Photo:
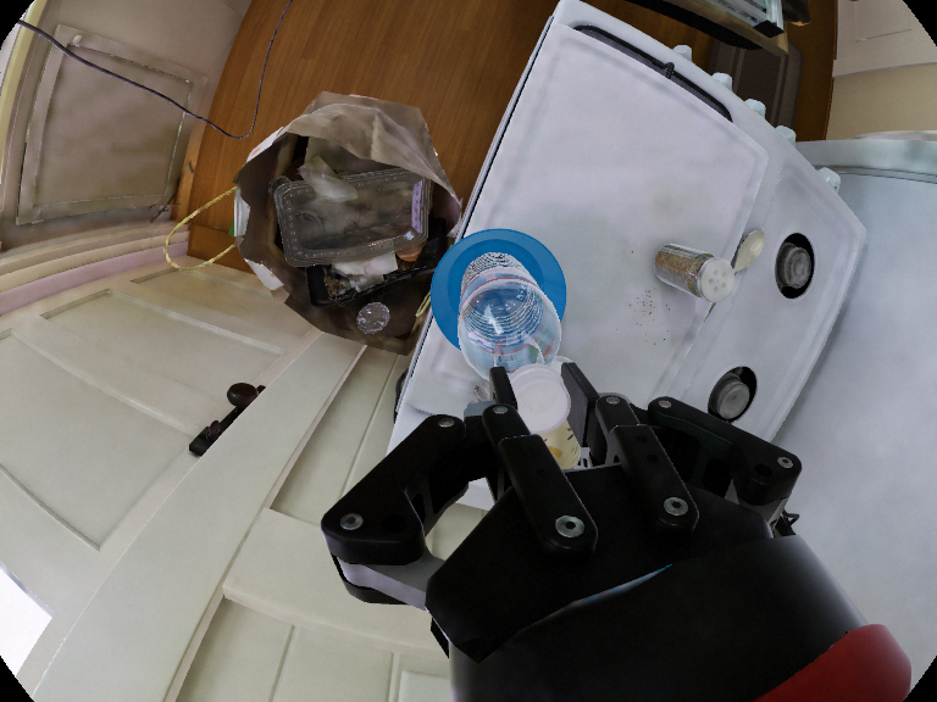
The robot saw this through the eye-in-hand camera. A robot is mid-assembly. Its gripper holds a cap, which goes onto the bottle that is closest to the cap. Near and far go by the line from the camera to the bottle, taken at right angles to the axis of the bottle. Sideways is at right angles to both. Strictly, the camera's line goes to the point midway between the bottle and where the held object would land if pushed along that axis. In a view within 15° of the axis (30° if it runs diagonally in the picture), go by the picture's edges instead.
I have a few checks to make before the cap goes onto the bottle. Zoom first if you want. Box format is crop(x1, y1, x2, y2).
crop(480, 320, 610, 450)
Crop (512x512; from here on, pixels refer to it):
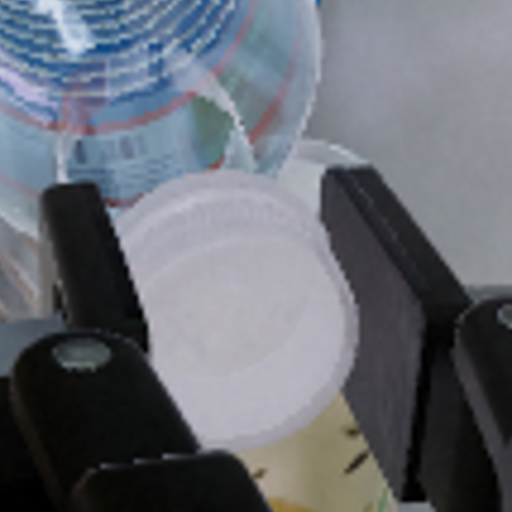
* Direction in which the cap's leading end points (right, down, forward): [-0.04, -0.36, 0.93]
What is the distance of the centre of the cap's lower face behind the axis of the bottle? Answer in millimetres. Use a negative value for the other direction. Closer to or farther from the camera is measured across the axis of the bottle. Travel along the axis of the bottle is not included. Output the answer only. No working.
5
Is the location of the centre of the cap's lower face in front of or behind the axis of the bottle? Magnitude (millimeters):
5 mm behind
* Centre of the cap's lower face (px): [212, 286]
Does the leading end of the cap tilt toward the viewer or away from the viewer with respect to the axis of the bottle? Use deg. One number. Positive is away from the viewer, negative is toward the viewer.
0
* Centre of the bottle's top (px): [159, 180]
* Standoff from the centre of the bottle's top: 21 mm
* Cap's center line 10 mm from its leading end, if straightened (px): [227, 329]
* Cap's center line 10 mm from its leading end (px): [229, 328]
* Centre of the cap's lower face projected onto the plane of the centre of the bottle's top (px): [186, 209]
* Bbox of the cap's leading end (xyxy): [88, 169, 332, 394]
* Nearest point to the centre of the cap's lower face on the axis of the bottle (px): [183, 255]
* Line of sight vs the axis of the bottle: 25°
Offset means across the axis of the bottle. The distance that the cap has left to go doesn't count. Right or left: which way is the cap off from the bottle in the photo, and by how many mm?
Right, 2 mm
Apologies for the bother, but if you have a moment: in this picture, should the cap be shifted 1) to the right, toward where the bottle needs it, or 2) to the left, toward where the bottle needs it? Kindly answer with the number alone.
2
